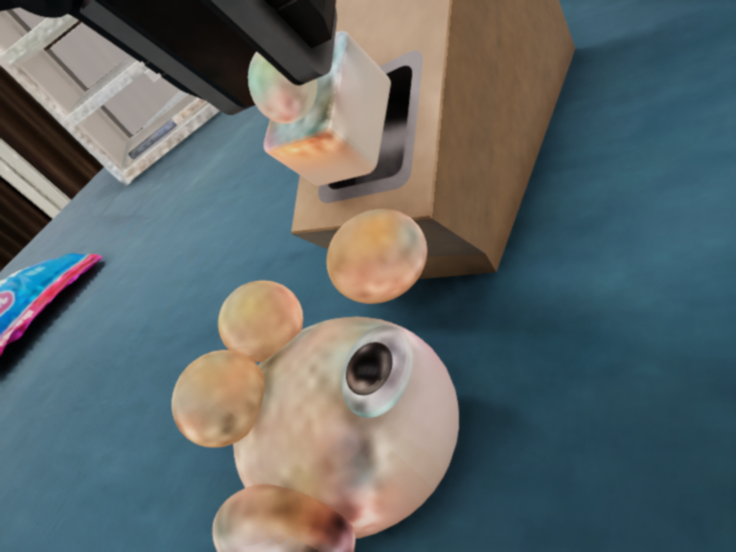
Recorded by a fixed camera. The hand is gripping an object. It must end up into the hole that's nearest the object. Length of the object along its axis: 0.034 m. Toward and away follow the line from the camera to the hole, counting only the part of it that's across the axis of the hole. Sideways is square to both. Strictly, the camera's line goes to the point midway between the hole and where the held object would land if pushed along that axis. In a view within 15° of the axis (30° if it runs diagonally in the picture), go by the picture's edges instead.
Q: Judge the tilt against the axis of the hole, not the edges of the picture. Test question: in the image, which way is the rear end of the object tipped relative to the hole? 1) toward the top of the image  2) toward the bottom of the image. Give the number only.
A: 1
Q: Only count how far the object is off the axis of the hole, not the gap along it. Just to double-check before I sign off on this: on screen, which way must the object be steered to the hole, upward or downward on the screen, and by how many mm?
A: Upward, 3.5 mm
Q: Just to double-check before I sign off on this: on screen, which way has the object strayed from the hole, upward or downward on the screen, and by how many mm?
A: Downward, 3.5 mm
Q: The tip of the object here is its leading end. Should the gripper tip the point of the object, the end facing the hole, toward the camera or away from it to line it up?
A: Away from it
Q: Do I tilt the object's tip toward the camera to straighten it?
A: No.
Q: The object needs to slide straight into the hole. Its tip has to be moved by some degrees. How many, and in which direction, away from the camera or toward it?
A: 3 degrees, away from the camera.
